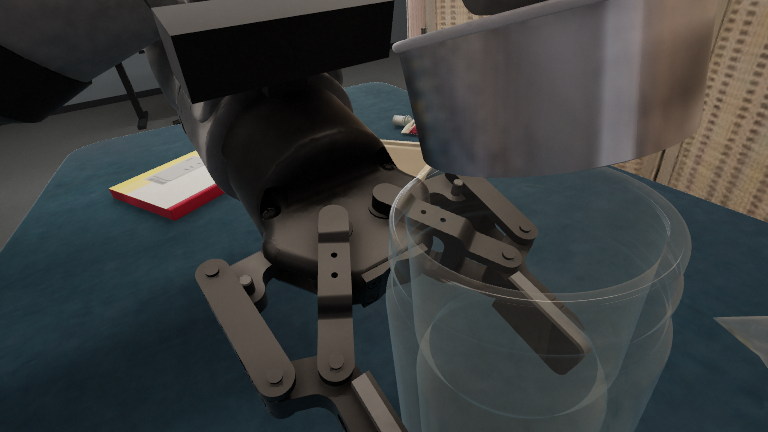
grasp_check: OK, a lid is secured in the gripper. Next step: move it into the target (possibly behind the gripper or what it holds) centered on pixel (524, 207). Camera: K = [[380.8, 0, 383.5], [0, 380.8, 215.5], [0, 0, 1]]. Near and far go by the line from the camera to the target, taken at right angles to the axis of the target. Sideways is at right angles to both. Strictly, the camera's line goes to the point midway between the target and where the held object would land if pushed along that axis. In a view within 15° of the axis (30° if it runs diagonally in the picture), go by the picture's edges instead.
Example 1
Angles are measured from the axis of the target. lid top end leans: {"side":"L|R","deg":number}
{"side":"L","deg":10}

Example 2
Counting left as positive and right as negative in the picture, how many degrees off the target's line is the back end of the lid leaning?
10°

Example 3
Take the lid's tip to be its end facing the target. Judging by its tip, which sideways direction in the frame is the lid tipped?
Right

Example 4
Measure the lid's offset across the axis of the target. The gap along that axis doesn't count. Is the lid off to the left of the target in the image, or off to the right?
It's off to the right.

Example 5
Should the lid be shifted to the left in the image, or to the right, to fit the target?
It should be shifted to the left.

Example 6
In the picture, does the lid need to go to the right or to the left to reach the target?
It needs to go to the left.

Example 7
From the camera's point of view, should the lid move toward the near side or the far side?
Toward the far side.

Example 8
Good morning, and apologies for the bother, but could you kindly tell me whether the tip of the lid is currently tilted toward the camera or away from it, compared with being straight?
Toward

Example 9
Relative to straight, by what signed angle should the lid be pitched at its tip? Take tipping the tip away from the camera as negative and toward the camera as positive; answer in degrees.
-6°

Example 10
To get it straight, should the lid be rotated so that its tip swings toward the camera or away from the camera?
Away from the camera
